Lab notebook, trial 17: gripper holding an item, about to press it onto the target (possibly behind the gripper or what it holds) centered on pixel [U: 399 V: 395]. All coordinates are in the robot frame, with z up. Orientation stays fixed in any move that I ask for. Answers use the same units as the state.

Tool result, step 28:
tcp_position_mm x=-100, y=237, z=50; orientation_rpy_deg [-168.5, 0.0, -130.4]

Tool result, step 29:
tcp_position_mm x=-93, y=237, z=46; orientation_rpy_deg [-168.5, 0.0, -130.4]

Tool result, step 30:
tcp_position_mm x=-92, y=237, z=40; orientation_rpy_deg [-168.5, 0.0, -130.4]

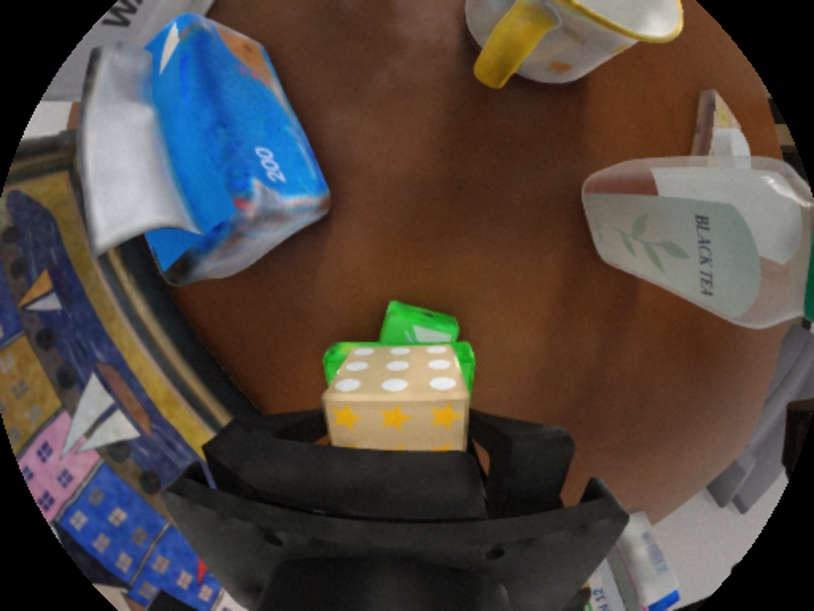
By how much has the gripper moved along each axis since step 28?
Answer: x=8, y=0, z=-10
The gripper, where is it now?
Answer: x=-92, y=237, z=40
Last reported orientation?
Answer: [-168.5, 0.0, -130.4]
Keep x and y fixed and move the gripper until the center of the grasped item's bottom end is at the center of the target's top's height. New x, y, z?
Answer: x=-92, y=237, z=35
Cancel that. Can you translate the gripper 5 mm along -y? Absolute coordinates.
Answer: x=-92, y=232, z=40
